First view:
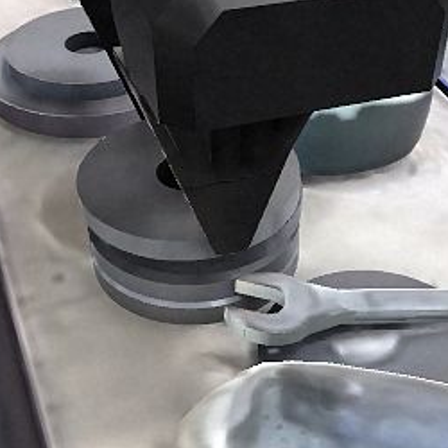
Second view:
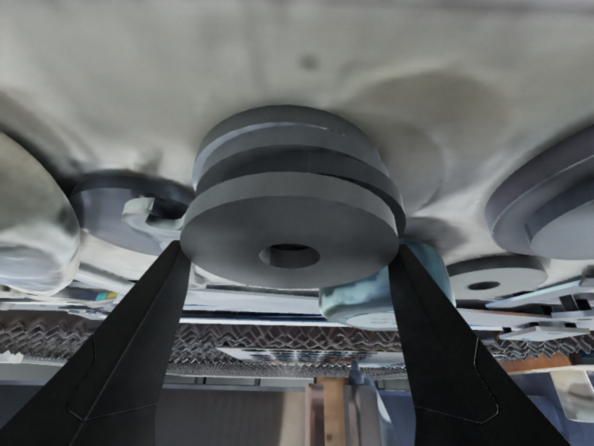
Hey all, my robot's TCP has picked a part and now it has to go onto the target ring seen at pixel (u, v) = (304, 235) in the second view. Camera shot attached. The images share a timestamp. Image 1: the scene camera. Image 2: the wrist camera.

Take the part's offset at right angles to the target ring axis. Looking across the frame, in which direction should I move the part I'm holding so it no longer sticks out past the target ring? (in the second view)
To the right.

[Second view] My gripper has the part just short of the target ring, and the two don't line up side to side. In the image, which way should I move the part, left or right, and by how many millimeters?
Right, 5.2 mm

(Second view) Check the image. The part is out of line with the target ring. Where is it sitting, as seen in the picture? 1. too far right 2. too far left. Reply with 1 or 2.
2

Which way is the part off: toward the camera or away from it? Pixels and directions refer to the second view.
Toward the camera, 3.5 mm.

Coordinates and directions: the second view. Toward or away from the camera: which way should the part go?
Away from the camera

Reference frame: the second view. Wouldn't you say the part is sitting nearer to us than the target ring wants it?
Yes
